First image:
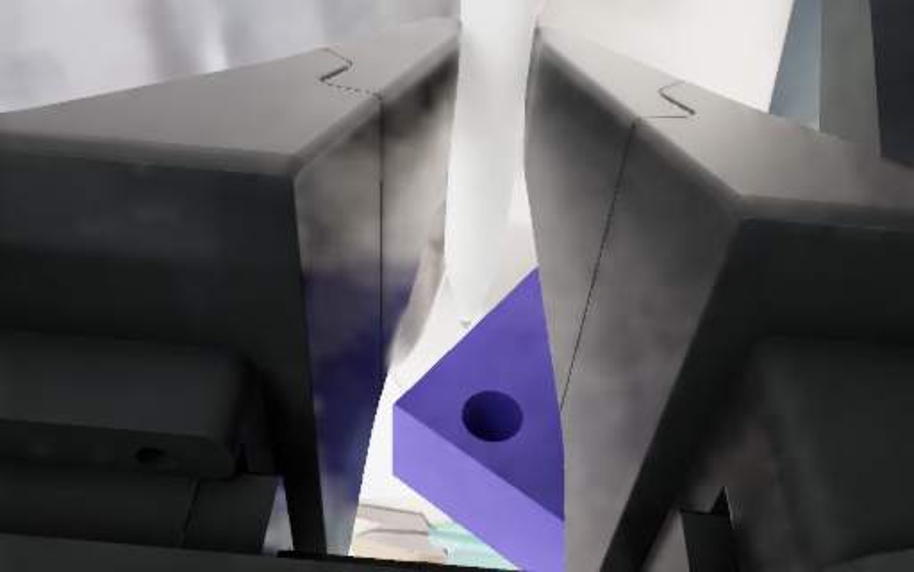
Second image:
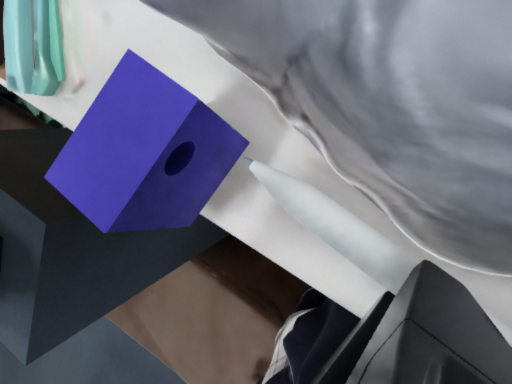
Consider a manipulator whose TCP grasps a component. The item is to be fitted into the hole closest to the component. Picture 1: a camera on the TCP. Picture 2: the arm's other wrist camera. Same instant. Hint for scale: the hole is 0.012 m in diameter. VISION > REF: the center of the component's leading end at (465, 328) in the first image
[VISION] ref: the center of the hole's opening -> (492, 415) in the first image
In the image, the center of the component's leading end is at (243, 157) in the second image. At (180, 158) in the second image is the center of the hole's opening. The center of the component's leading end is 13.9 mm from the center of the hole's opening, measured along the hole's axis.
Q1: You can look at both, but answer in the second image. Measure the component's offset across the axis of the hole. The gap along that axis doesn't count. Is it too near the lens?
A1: No
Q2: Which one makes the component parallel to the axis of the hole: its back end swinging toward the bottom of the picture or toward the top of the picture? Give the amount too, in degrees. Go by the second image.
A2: 0°
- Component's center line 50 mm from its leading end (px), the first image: (488, 105)
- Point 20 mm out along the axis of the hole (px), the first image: (502, 350)
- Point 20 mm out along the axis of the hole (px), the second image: (232, 199)
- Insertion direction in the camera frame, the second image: [-0.77, -0.59, 0.23]
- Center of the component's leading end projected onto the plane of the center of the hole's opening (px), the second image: (207, 131)
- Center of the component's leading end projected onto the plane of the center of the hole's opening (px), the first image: (460, 373)
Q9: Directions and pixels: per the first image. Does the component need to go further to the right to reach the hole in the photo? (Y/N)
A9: Y
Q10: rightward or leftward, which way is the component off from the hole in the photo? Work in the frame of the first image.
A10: leftward
